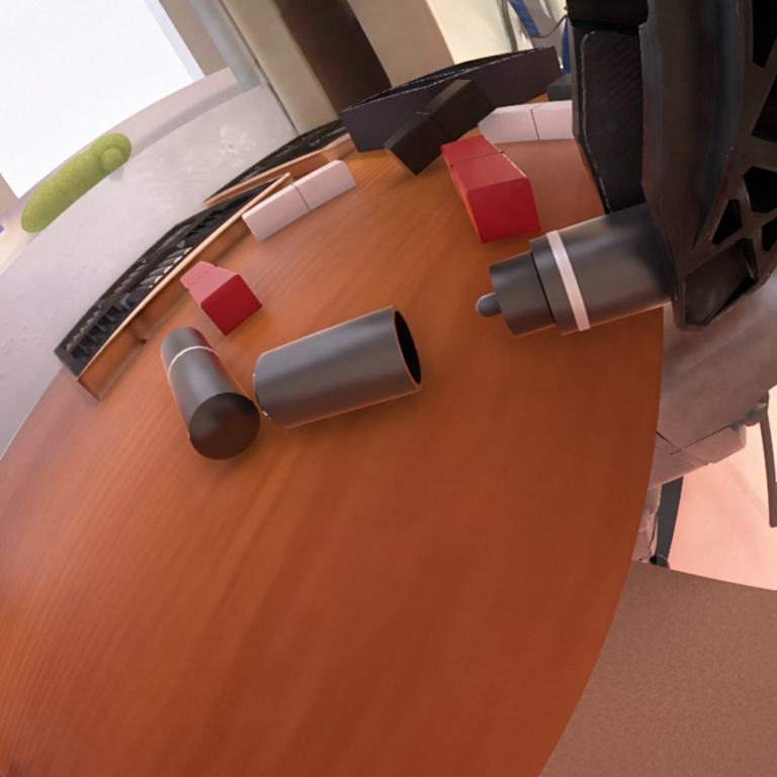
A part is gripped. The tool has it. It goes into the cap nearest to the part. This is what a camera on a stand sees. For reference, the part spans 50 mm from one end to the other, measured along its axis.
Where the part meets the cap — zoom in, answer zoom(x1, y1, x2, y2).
zoom(380, 160, 760, 540)
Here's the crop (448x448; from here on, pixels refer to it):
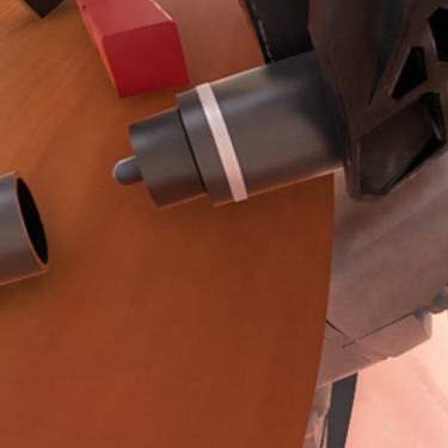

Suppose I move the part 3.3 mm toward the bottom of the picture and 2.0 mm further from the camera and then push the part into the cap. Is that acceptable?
Not yet. Swing the part's rear end 14° further from the camera, pivoting on its leading end. Then make that move, and slide it straight in.

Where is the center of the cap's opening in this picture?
[32, 220]

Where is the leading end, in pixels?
[114, 177]

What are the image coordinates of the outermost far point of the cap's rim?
[40, 217]

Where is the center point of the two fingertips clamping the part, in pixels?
[316, 149]

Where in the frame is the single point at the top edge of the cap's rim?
[18, 176]

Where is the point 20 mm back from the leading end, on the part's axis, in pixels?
[215, 144]

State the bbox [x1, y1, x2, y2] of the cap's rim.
[15, 177, 48, 264]

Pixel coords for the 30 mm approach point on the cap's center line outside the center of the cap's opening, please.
[179, 176]

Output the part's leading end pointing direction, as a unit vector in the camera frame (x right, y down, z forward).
[-0.83, 0.24, 0.50]

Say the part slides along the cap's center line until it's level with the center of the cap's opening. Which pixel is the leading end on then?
[25, 205]

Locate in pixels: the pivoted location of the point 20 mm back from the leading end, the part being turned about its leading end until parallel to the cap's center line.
[213, 148]
